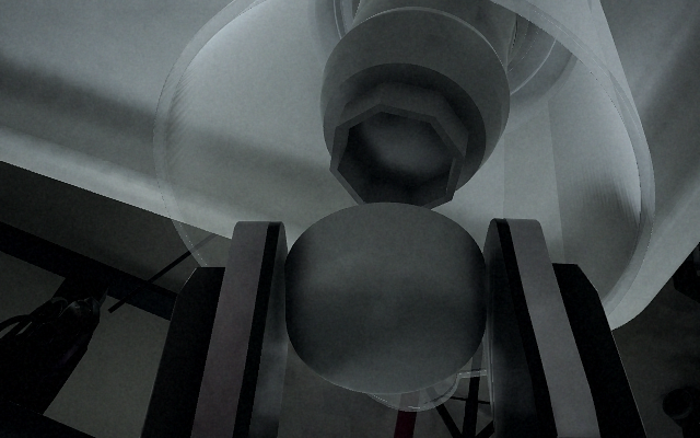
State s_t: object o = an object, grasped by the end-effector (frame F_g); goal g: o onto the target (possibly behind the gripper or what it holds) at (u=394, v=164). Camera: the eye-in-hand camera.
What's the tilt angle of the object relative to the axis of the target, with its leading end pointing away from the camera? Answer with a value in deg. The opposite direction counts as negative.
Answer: 2.8
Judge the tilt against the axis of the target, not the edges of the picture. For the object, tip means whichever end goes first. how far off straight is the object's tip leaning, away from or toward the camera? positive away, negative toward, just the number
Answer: +2.8°
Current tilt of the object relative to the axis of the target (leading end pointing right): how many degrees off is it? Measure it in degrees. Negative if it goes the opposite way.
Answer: -11.2
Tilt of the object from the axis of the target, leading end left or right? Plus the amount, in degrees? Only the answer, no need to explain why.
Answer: Left, 11.2°
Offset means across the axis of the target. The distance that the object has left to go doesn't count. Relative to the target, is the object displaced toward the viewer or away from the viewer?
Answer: Away from the viewer
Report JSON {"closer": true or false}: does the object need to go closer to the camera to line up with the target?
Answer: {"closer": true}
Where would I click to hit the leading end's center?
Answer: x=384, y=281
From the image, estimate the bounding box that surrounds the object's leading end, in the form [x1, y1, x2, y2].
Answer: [283, 202, 486, 346]
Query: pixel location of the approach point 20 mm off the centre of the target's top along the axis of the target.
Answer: x=373, y=237
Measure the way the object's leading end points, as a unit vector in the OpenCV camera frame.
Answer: [0.02, -0.64, 0.77]
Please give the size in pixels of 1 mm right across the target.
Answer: 5.6
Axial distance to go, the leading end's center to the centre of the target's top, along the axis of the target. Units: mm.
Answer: 26 mm
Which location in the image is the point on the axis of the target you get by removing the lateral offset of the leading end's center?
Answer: x=366, y=262
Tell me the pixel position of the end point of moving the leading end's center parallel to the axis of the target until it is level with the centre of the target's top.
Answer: x=409, y=181
